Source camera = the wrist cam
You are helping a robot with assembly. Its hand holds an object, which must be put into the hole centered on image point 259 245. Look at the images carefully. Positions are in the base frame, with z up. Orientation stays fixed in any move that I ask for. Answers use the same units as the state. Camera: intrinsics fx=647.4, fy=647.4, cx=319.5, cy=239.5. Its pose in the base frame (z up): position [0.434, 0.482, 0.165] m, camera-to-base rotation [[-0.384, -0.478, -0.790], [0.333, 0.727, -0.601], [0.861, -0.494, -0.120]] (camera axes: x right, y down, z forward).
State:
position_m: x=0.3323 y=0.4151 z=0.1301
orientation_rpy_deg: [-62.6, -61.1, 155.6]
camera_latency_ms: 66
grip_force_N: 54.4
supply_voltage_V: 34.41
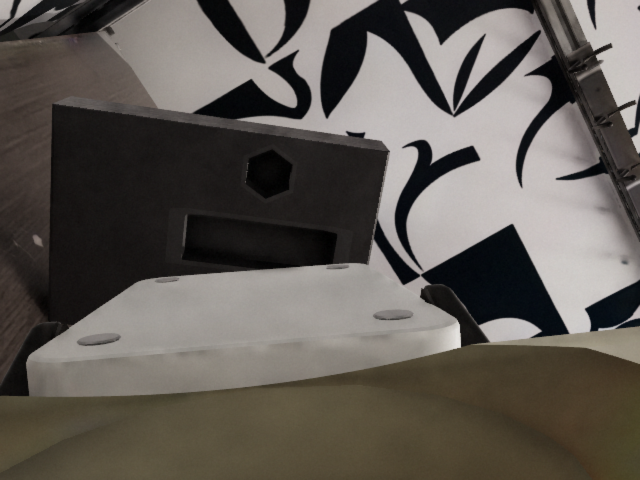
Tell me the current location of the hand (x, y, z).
x=0.3323 y=0.4151 z=0.1301
